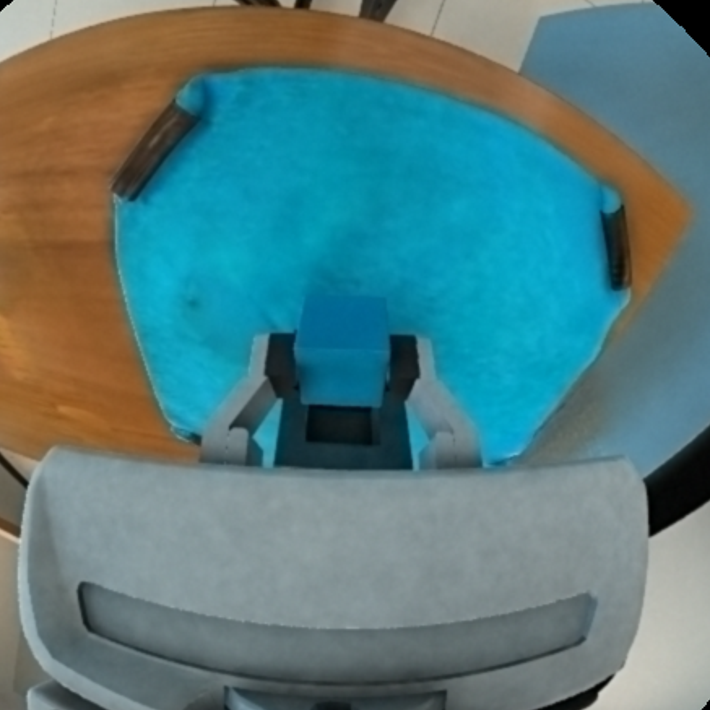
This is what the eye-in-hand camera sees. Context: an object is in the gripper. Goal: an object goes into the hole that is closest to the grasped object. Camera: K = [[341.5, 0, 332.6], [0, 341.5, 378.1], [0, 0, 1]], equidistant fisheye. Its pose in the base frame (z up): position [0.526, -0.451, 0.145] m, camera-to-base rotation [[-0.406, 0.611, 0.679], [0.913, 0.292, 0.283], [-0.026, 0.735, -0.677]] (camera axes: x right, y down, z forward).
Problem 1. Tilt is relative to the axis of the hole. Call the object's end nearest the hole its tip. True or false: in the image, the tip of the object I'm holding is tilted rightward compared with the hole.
True
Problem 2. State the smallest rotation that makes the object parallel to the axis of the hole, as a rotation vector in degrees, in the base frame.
[1, -4, -5]
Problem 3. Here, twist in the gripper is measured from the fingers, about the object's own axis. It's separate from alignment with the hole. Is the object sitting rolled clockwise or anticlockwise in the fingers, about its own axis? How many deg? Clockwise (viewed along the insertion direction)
1.9 degrees clockwise
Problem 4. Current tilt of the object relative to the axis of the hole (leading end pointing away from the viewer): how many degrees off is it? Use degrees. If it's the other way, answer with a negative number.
4.4
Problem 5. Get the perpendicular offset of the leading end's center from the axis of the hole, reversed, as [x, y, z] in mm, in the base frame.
[-0.8, 2.2, 0.3]
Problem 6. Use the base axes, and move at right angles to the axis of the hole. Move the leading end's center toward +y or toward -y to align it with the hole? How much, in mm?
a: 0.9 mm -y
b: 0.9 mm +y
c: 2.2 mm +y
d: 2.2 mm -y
c
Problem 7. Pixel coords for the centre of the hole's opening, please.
(342, 414)
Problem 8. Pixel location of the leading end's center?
(342, 377)
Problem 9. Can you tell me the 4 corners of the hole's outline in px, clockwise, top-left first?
(308, 386), (376, 390), (380, 445), (303, 441)
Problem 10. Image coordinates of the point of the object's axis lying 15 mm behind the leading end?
(343, 349)
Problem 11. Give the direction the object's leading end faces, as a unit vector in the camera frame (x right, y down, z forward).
[0.01, 0.63, 0.78]
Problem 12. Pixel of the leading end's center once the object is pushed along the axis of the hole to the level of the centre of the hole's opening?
(337, 413)
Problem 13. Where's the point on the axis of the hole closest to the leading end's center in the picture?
(348, 378)
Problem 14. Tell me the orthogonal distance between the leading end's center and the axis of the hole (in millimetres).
2.4
